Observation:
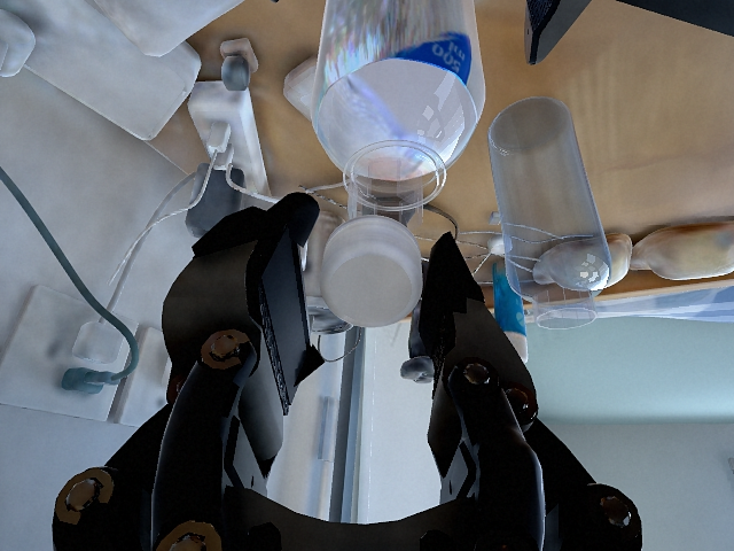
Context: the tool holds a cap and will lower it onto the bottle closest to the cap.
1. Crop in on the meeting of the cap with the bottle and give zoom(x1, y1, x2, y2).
zoom(240, 150, 450, 360)
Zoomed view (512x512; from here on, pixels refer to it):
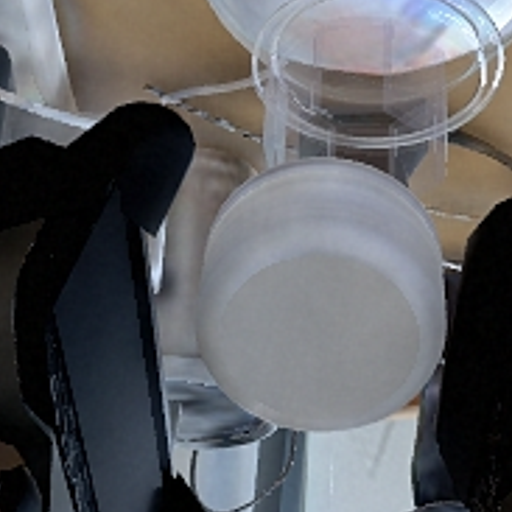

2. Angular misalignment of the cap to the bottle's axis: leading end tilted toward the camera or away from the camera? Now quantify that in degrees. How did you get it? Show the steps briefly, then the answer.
If it were straight, the cap would be seen about 60° from end-on
It's seen about 31° from end-on
Its tail end leans 60 - 31 = 29° toward the camera, so its leading end points away from the camera
Final answer: Away, 29°

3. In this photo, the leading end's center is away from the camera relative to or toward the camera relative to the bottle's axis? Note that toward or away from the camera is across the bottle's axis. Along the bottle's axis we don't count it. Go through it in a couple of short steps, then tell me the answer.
Leading end at (323, 262), bottle at (355, 162)
Gap along the axis ≈ 11.6 mm
Pushed straight on, it lands at (326, 186)
Its miss has a component of 24.7 px away from the camera
Scale that way ≈ 4.41 px/mm
Offset = 24.7 / 4.41 = 5.6 mm
Final answer: Away
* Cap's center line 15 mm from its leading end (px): (319, 329)
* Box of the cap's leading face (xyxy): [207, 155, 441, 357]
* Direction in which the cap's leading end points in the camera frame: [0.04, -0.55, 0.84]
